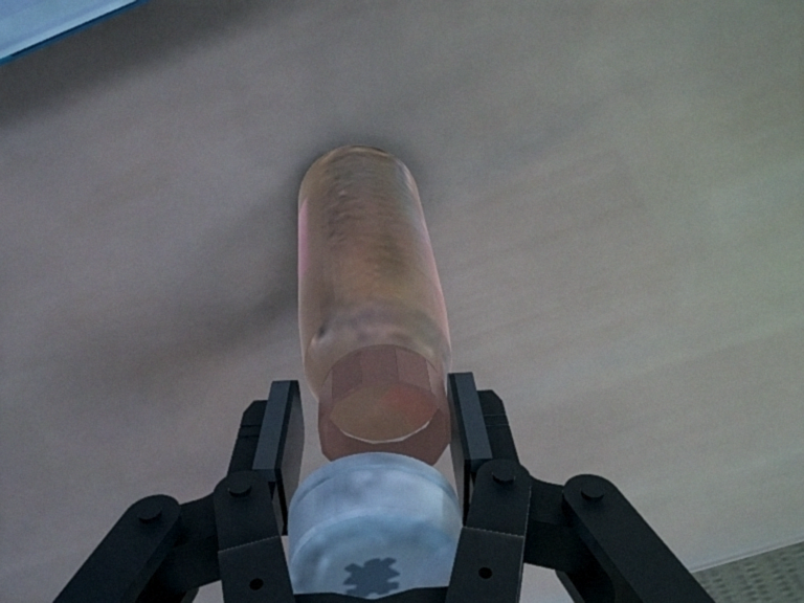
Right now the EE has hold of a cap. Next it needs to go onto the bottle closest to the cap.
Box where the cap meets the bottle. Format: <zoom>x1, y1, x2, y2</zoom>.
<zoom>250, 313, 540, 603</zoom>
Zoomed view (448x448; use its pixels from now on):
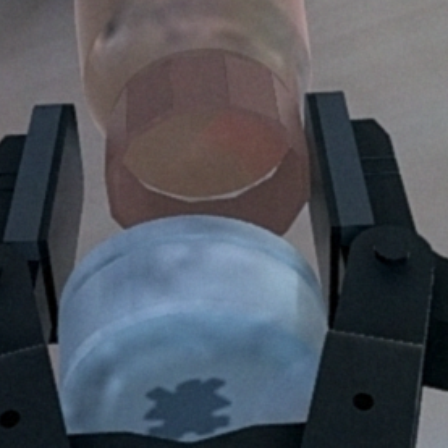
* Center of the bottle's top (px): [209, 186]
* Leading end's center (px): [192, 313]
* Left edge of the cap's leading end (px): [59, 321]
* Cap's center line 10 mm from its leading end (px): [193, 365]
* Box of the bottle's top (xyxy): [103, 103, 310, 262]
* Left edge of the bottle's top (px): [104, 192]
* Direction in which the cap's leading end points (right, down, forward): [-0.06, -0.51, 0.86]
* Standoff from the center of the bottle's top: 20.6 mm
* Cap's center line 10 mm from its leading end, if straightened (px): [194, 365]
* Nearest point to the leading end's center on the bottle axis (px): [214, 277]
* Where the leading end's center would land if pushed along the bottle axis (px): [188, 220]
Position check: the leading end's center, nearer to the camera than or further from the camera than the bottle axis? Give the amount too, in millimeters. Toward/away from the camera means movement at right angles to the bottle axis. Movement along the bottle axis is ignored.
Further, 7.2 mm
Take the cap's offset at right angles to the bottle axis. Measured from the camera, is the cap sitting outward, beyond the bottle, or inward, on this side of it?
Outward
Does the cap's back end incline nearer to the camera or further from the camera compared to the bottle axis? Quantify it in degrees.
0 degrees
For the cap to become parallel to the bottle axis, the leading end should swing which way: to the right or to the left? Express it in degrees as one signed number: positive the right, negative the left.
0
